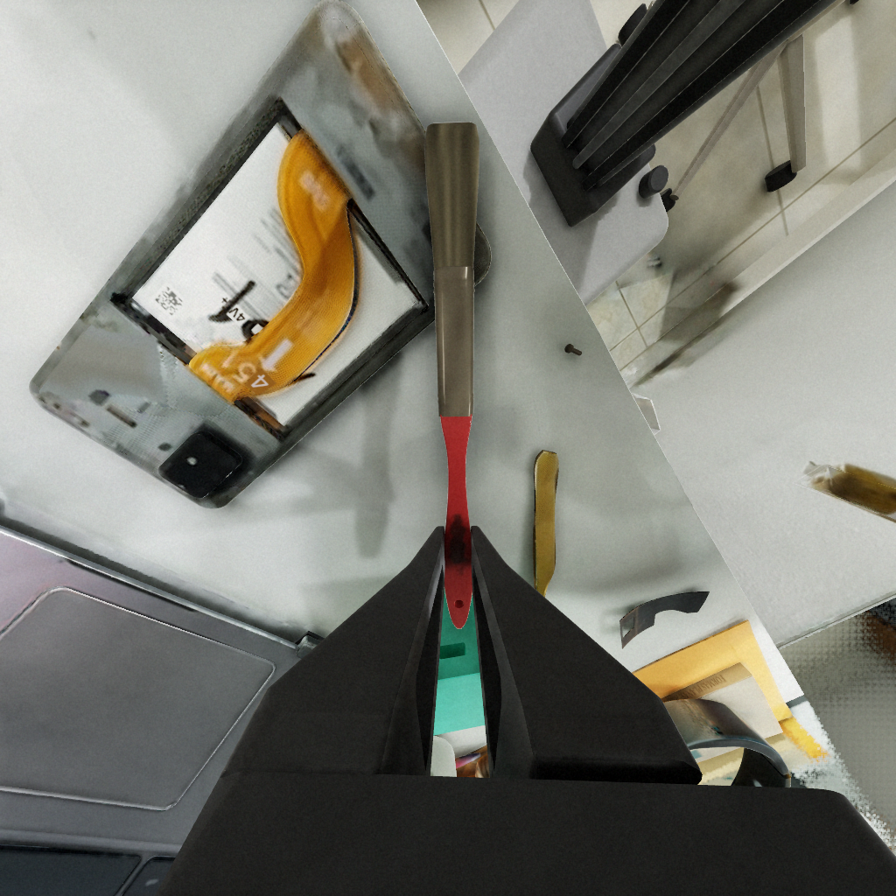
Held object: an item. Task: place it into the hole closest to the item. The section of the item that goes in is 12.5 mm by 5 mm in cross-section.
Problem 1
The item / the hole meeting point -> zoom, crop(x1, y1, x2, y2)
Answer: crop(380, 510, 560, 690)
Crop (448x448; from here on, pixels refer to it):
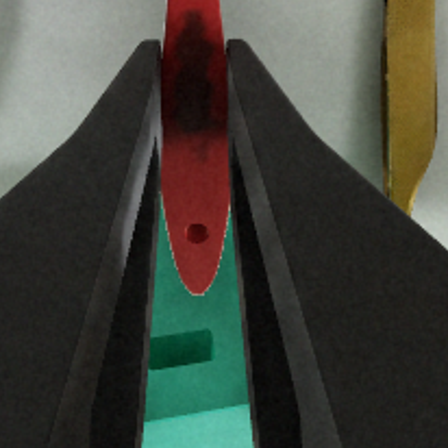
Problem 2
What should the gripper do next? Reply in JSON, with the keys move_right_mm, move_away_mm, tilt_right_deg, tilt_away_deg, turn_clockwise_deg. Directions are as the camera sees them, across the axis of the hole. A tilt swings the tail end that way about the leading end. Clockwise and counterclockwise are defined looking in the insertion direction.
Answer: {"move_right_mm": -3.6, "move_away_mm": -1.7, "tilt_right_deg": 0, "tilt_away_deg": -8, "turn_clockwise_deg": -8}
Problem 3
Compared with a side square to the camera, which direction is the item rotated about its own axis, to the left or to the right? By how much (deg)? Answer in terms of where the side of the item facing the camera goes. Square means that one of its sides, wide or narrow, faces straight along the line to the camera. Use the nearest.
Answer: 1 degree right
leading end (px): (197, 284)
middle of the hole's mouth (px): (180, 349)
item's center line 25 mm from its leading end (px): (195, 172)
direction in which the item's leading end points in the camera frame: [0.03, 0.96, 0.28]
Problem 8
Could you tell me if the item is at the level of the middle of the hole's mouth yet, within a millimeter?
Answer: no
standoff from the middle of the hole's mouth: 16.5 mm
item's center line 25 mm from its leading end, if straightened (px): (195, 189)
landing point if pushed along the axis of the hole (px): (198, 339)
